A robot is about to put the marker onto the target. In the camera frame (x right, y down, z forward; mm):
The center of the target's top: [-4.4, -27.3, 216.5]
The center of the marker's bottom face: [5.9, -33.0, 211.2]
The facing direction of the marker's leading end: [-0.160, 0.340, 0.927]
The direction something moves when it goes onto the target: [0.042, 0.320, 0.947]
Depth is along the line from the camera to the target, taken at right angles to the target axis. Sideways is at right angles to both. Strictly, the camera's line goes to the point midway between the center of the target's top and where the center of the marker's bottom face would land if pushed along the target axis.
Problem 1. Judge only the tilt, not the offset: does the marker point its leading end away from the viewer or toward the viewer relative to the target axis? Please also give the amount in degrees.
Toward, 1°
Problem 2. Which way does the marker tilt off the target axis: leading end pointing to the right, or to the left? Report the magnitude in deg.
Left, 12°
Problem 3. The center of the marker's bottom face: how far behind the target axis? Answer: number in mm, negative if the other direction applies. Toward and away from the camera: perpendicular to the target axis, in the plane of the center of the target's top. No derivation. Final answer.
2.9
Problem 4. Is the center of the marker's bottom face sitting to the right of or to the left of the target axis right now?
Right
